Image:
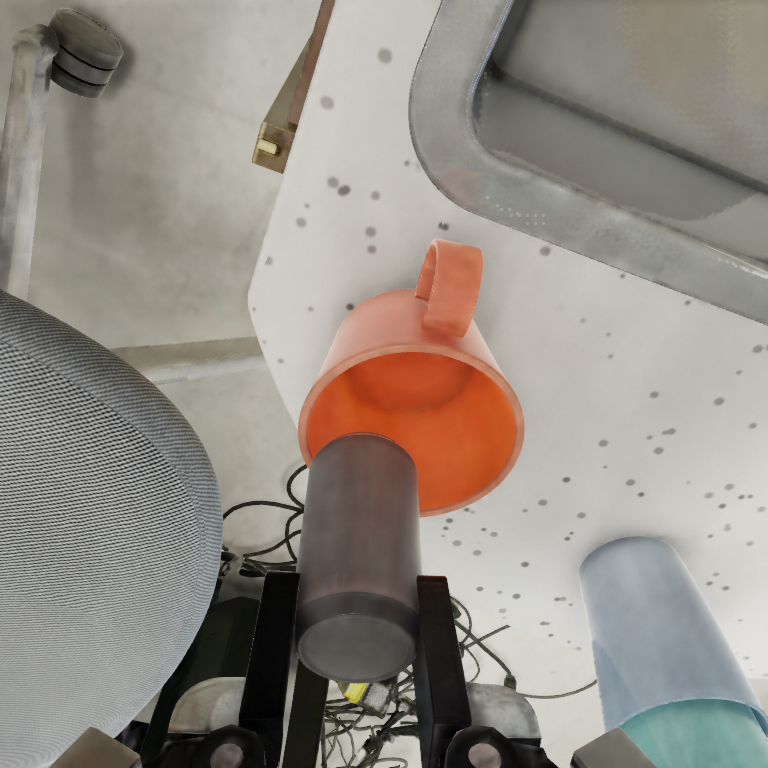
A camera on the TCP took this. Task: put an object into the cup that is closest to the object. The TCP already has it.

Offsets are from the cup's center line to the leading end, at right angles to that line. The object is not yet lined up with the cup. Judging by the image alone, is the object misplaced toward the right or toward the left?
Toward the left

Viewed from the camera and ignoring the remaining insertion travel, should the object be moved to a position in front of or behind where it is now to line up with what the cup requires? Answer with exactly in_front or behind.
in_front

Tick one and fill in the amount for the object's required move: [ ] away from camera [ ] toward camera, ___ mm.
Toward camera, 8 mm
